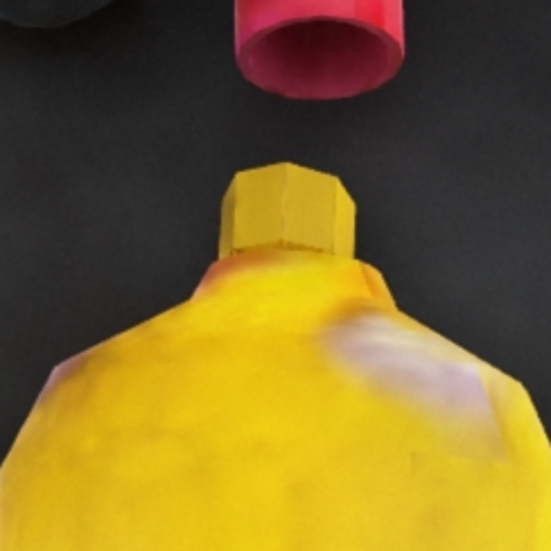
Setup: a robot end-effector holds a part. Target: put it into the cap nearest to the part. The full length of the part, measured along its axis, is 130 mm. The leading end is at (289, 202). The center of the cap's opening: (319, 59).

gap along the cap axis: 18 mm
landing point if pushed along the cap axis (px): (287, 46)
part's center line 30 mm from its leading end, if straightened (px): (291, 461)
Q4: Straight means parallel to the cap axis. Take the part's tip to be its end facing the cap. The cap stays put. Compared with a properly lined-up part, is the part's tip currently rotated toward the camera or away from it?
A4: The tip is rotated 12° away from the camera.
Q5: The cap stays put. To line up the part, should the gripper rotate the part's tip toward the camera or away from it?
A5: Rotate the tip 12° toward the camera.
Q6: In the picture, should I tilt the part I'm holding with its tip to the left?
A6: Yes
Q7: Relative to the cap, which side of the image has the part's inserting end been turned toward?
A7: Right
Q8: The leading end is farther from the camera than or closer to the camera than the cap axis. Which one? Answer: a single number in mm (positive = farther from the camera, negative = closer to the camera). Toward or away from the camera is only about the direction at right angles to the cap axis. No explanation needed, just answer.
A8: -3
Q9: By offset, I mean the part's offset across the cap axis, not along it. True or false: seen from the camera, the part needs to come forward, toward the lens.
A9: False
